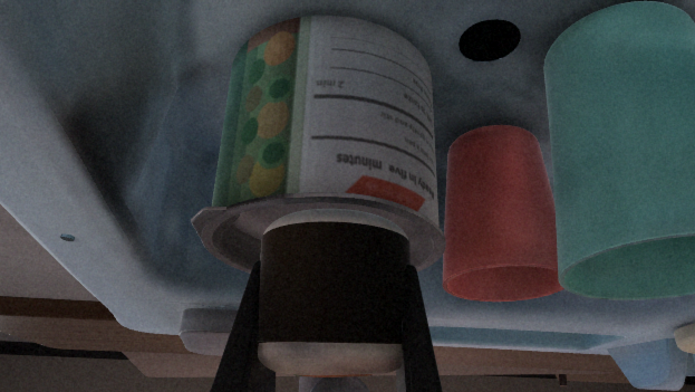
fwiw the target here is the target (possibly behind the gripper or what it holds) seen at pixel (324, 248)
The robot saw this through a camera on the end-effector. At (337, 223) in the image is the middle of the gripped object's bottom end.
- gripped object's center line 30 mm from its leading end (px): (333, 360)
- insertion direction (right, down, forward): [0.02, -0.90, 0.43]
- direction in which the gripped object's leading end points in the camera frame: [0.01, -0.95, 0.30]
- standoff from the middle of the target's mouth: 4.7 mm
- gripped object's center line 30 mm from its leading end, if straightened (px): (332, 358)
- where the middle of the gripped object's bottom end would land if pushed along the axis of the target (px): (337, 204)
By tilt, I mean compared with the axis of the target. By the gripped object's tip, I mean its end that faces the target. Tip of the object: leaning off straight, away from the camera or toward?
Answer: Toward
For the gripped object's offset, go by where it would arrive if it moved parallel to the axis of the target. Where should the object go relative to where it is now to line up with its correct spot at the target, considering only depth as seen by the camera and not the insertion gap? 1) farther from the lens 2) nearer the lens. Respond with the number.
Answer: 1
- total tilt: 8°
